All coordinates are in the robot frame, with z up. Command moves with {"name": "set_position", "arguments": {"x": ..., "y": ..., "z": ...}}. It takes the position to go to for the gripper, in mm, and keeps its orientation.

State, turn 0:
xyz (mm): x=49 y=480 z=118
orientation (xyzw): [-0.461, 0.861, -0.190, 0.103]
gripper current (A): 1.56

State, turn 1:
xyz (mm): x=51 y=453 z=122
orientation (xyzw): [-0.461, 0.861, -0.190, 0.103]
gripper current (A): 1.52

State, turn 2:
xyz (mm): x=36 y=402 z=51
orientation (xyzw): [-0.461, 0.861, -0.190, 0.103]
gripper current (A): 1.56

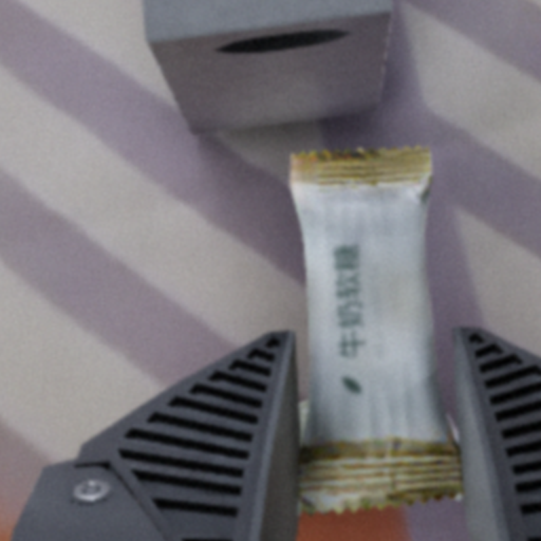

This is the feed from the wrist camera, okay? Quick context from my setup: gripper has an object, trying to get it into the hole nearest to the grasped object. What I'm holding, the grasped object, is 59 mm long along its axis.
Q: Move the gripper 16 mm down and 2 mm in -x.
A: {"name": "set_position", "arguments": {"x": 34, "y": 402, "z": 35}}

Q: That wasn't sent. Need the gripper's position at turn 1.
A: x=51 y=453 z=122

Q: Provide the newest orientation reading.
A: [-0.461, 0.861, -0.190, 0.103]
